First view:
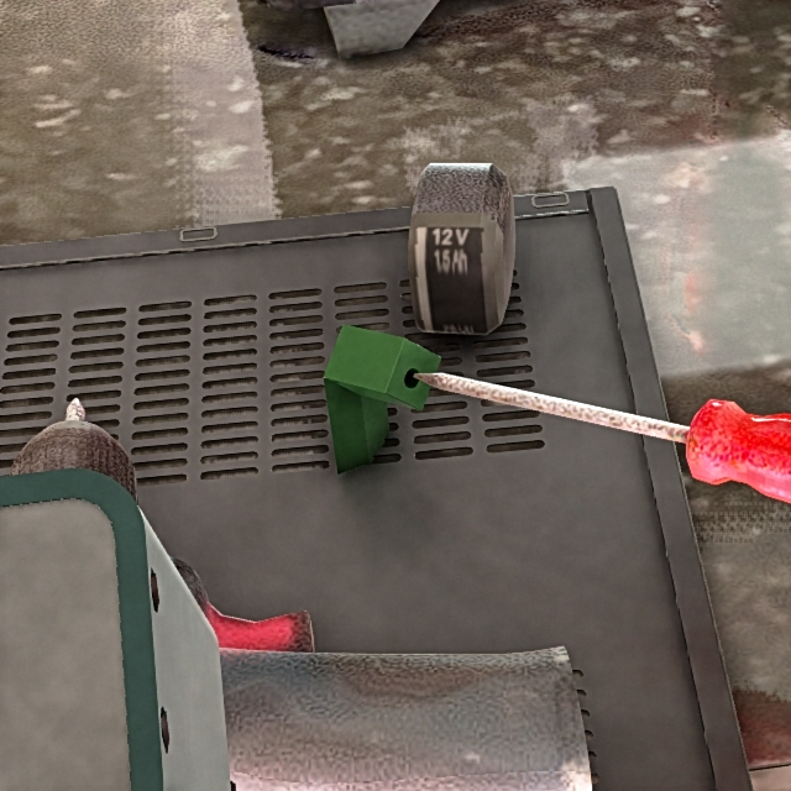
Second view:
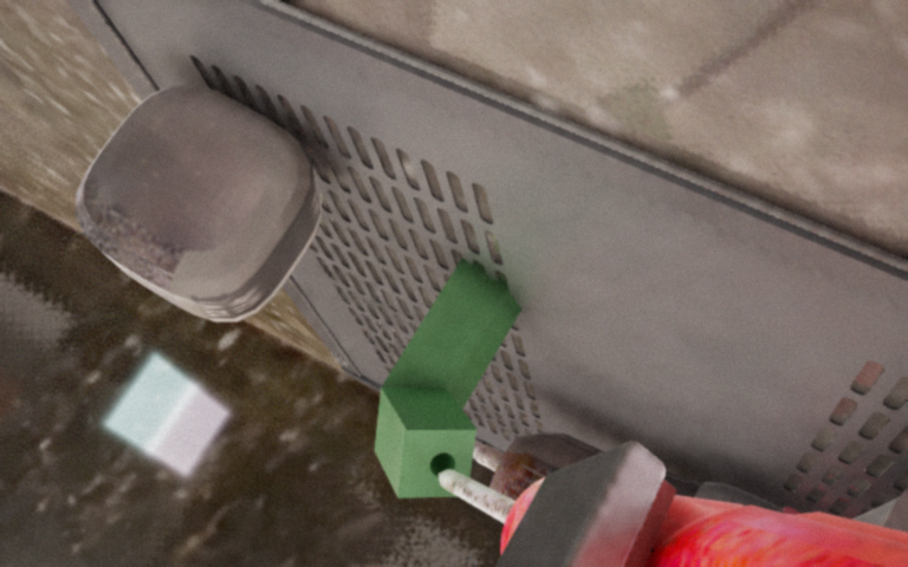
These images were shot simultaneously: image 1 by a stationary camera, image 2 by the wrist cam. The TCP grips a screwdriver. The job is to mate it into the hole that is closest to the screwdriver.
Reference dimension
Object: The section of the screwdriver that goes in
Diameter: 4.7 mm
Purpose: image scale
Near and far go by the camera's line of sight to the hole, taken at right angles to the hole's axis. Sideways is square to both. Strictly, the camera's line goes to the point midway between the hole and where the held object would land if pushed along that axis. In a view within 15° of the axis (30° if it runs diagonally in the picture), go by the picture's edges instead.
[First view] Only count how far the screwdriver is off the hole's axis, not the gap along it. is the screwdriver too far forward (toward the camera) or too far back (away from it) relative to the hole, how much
too far forward, 1 mm
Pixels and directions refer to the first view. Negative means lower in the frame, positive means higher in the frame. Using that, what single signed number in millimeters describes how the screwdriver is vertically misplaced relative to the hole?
+1 mm
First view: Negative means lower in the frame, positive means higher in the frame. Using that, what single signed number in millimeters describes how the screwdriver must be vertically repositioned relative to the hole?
-1 mm
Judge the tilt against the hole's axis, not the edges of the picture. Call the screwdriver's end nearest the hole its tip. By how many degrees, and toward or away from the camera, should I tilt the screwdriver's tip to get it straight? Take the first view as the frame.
19.0 degrees, away from the camera.
